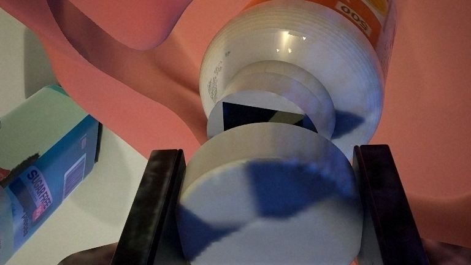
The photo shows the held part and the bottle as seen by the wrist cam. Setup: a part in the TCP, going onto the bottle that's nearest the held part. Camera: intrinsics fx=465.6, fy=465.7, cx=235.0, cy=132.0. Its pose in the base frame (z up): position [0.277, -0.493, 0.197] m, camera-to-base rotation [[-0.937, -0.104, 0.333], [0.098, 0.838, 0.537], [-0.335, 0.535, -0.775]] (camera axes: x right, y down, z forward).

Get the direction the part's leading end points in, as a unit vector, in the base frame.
[0.28, -0.02, -0.96]
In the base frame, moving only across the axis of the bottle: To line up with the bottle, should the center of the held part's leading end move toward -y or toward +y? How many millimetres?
1.2 mm -y
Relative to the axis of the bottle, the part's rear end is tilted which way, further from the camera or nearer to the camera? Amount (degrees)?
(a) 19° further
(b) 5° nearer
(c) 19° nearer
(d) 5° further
b
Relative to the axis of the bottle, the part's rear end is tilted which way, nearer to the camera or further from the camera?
Nearer
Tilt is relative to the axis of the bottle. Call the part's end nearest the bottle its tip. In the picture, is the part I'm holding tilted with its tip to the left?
Yes
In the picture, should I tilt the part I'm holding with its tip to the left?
No
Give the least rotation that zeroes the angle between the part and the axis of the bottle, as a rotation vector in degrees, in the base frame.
[1, 16, 0]
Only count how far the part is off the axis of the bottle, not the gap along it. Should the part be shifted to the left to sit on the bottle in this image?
Yes
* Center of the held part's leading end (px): (268,195)
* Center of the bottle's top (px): (261,142)
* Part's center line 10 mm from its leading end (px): (268,227)
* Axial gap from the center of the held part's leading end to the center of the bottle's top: 18.4 mm
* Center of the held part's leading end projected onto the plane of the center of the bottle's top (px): (288,149)
